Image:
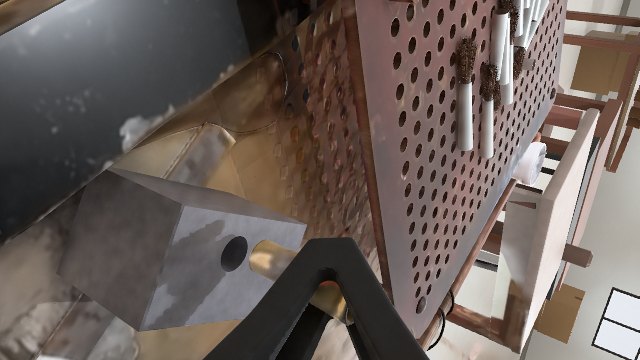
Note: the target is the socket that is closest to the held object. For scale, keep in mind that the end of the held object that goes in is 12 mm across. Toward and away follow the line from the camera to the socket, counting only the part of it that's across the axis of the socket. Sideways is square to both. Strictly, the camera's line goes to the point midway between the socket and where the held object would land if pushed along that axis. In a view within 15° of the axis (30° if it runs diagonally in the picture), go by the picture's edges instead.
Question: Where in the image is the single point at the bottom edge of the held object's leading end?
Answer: (251, 270)
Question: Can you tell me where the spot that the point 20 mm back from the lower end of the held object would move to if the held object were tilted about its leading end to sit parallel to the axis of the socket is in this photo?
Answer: (308, 278)
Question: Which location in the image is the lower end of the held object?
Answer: (259, 254)
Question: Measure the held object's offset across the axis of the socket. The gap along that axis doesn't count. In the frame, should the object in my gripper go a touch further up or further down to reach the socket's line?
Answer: down
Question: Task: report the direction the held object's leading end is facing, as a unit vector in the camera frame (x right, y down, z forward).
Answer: [-0.81, -0.30, 0.51]
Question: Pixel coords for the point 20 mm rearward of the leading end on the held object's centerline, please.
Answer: (308, 279)
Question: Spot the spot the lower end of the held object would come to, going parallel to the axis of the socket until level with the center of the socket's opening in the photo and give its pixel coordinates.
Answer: (236, 243)
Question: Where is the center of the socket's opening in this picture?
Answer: (234, 254)
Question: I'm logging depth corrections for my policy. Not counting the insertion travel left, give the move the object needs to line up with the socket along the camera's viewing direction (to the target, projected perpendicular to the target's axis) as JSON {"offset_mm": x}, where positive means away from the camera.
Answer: {"offset_mm": 1.7}
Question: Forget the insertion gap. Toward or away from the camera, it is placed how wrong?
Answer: Too much toward the camera
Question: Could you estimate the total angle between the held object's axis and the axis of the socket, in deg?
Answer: 1
